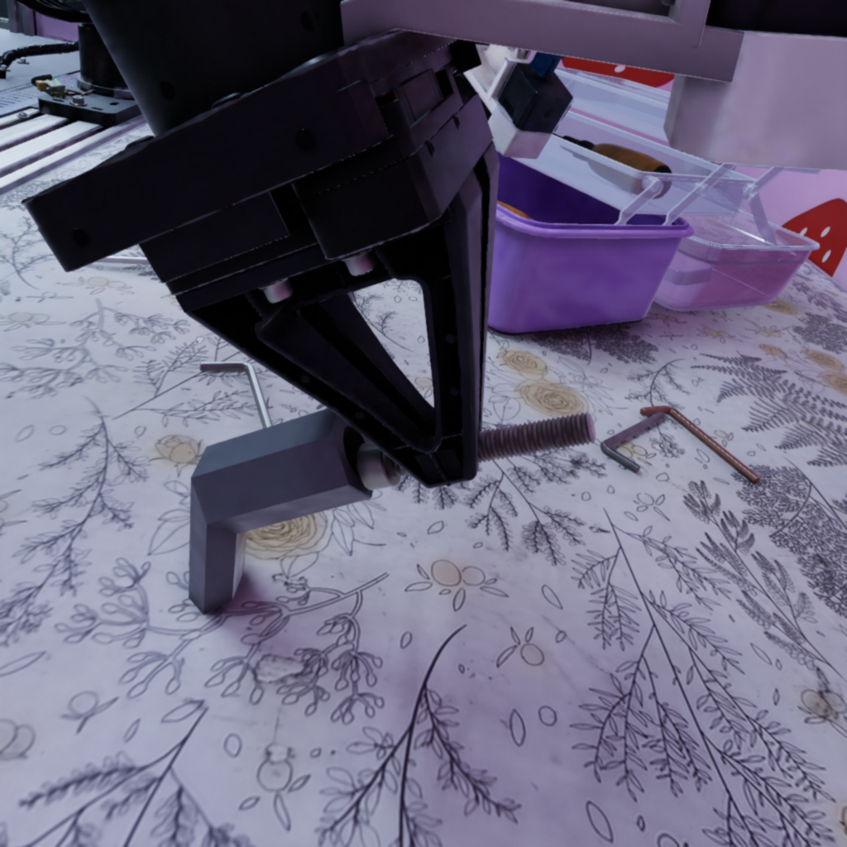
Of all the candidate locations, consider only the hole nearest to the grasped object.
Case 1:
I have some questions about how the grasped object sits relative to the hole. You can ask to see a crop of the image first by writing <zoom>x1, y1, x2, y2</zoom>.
<zoom>290, 350, 550, 610</zoom>
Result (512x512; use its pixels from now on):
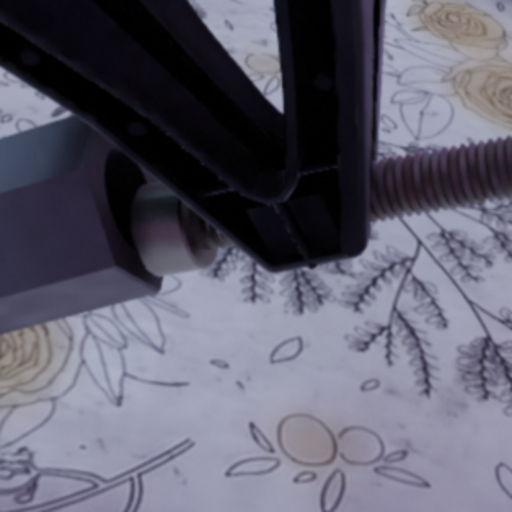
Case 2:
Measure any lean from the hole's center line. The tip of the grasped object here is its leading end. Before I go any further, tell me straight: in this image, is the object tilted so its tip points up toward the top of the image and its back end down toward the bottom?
Yes
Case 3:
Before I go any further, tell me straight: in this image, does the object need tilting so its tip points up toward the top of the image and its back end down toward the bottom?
No
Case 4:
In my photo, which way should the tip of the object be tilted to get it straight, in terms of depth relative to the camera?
Toward the camera
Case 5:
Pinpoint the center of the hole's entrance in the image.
(130, 200)
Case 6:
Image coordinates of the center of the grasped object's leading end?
(149, 231)
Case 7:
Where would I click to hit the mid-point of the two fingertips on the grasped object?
(320, 231)
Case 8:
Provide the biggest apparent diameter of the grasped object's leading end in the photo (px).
93 px
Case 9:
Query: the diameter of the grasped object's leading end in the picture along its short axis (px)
40 px
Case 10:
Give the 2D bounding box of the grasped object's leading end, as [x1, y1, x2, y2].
[127, 185, 169, 277]
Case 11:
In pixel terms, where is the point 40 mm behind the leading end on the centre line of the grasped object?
(422, 183)
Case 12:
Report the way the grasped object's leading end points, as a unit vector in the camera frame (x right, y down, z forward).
[-0.92, 0.18, 0.34]
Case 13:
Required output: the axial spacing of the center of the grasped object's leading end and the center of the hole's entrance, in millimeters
1.1 mm
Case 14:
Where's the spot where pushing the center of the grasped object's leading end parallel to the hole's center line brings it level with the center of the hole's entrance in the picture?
(142, 233)
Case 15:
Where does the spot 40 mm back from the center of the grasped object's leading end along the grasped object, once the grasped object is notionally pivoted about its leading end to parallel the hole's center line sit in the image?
(418, 155)
